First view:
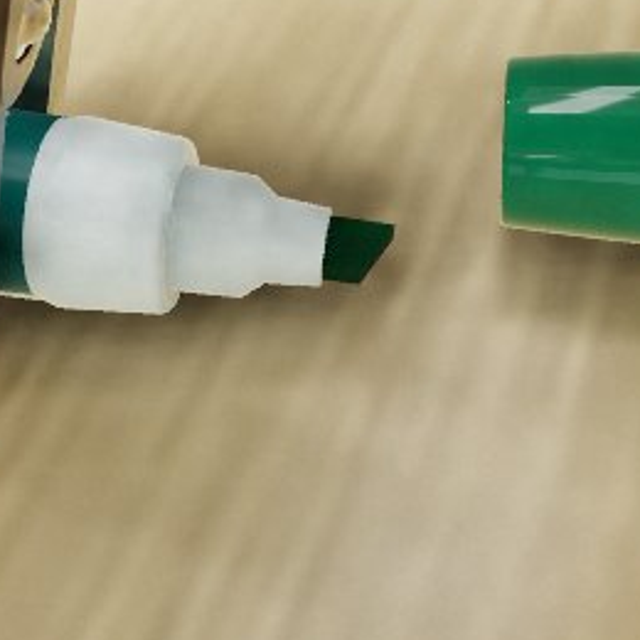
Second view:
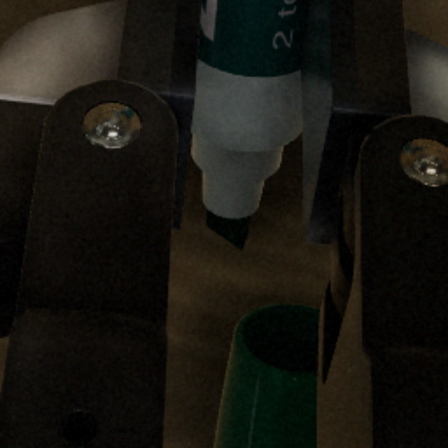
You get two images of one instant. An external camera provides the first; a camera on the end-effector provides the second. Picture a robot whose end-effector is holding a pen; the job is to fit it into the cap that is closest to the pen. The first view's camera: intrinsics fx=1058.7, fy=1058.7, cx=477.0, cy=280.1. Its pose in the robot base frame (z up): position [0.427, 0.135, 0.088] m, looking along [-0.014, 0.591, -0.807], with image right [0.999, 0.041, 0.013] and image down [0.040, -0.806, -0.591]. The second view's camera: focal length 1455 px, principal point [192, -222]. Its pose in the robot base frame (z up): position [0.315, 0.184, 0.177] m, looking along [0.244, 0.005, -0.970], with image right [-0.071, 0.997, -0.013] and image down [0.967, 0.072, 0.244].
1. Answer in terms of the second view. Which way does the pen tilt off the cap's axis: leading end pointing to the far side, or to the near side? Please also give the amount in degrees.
Far side, 8.2 degrees

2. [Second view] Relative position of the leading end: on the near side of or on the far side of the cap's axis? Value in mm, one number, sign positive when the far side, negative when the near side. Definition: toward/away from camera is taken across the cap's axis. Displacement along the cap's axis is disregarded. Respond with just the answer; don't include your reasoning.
4.7

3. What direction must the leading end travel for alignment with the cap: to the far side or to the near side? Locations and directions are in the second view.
Near side

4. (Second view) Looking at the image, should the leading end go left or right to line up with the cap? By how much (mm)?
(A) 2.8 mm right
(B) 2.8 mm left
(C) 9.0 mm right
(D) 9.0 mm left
C

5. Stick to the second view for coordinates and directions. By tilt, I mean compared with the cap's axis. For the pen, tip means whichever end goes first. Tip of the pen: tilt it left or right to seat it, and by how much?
Right by 1.8°

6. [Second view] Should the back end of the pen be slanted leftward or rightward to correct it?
It should be slanted leftward.

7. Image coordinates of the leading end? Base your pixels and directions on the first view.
[392, 246]

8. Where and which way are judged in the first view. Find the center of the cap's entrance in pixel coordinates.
[503, 142]

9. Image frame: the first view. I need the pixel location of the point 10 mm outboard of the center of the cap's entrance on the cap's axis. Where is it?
[395, 138]

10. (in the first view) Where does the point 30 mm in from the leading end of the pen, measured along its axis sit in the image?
[60, 199]

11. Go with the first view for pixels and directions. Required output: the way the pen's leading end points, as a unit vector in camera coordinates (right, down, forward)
[0.99, 0.14, 0.09]

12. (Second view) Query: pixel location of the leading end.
[233, 239]

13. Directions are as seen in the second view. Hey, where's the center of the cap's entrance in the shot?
[296, 337]

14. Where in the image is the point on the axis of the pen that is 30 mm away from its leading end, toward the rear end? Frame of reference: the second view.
[258, 40]

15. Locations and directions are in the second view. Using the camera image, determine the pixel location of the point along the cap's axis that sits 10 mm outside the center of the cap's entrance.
[303, 267]

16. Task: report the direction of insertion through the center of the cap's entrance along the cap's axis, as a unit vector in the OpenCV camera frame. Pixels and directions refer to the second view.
[-0.07, 0.97, 0.24]

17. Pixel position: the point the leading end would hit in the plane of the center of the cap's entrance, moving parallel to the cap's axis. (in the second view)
[227, 307]

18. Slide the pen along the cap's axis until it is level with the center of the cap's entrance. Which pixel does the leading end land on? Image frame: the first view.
[499, 250]

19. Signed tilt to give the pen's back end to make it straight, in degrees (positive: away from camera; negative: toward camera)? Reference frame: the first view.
+5.6°
